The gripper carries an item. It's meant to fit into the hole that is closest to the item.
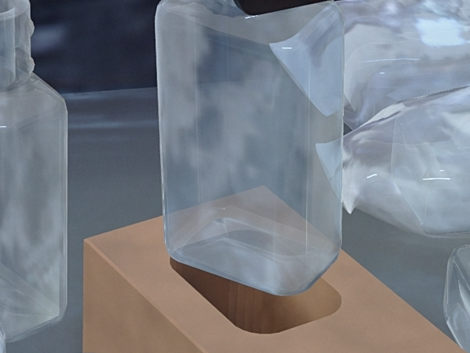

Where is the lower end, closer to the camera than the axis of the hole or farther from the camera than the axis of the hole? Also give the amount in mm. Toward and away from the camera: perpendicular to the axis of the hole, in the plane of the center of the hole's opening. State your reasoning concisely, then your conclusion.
Lower end at [252, 255], hole at [254, 280]
Gap along the axis ≈ 5.2 mm
Pushed straight in, it lands at [251, 276]
Its miss has a component of 3.7 px farther from the camera
Scale that way ≈ 2.62 px/mm
Offset = 3.7 / 2.62 = 1.4 mm
So: 1.4 mm farther

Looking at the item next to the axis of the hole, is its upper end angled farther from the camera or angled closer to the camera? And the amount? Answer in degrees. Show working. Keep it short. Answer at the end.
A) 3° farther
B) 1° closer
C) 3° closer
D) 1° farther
If it were straight, the item would be seen about 57° from end-on
It's seen about 54° from end-on
Its upper end leans 57 - 54 = 3° closer to the camera, so its lower end points farther from the camera
So: C

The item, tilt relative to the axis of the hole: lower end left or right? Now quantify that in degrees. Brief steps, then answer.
Lower end at [252, 255]
50 mm back along its center line: [249, 49]
If it were straight, that would be at [264, 41]
The difference has a component of 14.0 px left
At about 5.09 px/mm, that's 14.0 / 5.09 = 2.8 mm
Its upper end leans asin(2.8 / 50) = 3° that way, so its lower end points right
So: 3° right

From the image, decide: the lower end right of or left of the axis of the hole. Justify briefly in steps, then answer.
Lower end at [252, 255], hole at [254, 280]
Gap along the axis ≈ 5.2 mm
Pushed straight in, it lands at [251, 276]
Its miss has a component of 3.6 px left
Scale that way ≈ 4.76 px/mm
Offset = 3.6 / 4.76 = 0.8 mm
So: left

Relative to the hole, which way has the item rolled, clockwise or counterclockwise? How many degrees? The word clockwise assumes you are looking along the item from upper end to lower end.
26° counterclockwise

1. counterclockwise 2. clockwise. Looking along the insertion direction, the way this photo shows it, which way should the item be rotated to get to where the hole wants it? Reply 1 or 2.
2

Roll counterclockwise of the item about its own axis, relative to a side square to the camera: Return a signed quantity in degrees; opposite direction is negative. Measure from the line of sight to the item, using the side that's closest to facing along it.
-31
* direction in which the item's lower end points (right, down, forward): [0.01, 0.81, 0.59]
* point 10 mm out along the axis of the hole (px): [257, 239]
